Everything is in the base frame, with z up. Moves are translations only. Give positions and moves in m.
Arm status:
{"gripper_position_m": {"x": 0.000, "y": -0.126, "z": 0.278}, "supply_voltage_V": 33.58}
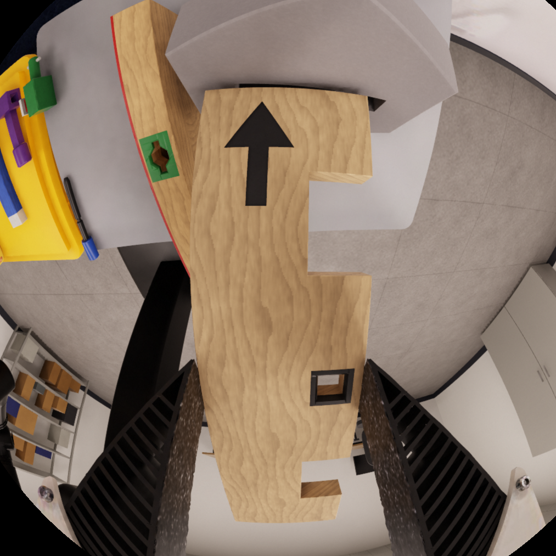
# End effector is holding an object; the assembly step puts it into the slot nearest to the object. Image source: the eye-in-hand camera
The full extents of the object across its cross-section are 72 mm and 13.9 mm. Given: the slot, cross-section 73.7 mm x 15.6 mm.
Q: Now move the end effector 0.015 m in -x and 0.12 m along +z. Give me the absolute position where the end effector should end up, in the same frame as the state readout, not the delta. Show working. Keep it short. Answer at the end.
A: Now at {"x": 0.000, "y": -0.126, "z": 0.278}
Move by {"x": -0.015, "y": 0.000, "z": 0.120}
x: 0.000 - 0.015 = -0.015
y: -0.126 + 0.000 = -0.126
z: 0.278 + 0.120 = 0.398
=> {"x": -0.015, "y": -0.126, "z": 0.398}

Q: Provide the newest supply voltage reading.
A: 33.58 V
